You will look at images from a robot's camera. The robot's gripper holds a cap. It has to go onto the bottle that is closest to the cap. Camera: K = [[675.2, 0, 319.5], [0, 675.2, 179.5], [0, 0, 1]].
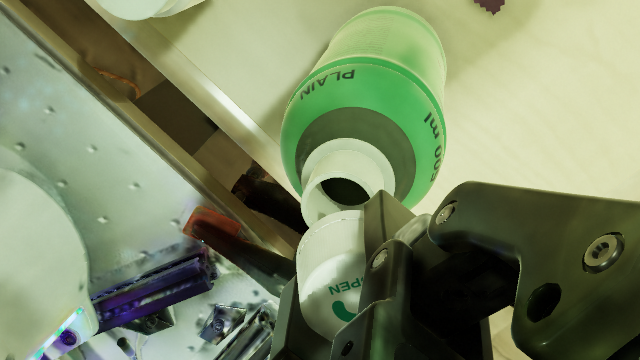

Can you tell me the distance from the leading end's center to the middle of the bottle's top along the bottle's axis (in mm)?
26.9 mm

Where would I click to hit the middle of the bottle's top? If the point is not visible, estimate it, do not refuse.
(339, 208)

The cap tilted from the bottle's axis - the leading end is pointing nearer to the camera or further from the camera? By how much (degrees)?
nearer, 1 degree

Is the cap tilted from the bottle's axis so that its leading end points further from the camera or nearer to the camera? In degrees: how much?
nearer, 1 degree

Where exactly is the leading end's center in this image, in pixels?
(351, 257)

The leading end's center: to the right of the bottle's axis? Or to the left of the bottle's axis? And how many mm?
right, 7.4 mm

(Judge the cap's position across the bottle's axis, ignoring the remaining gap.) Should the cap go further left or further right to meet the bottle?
left

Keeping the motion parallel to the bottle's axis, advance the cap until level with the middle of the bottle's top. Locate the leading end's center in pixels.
(361, 215)

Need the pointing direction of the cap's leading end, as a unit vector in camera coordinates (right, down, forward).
[-0.05, -0.45, 0.89]

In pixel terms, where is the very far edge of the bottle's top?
(329, 242)

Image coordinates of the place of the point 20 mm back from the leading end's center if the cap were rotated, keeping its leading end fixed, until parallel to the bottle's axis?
(341, 295)

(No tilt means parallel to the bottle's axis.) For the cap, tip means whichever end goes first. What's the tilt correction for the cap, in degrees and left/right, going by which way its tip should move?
13° right

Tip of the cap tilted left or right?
Left

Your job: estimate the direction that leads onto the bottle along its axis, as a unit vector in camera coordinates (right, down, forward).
[0.17, -0.39, 0.91]

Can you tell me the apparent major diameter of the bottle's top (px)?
79 px

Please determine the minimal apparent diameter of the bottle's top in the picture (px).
71 px

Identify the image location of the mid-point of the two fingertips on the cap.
(357, 259)

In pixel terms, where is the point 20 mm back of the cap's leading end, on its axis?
(357, 300)
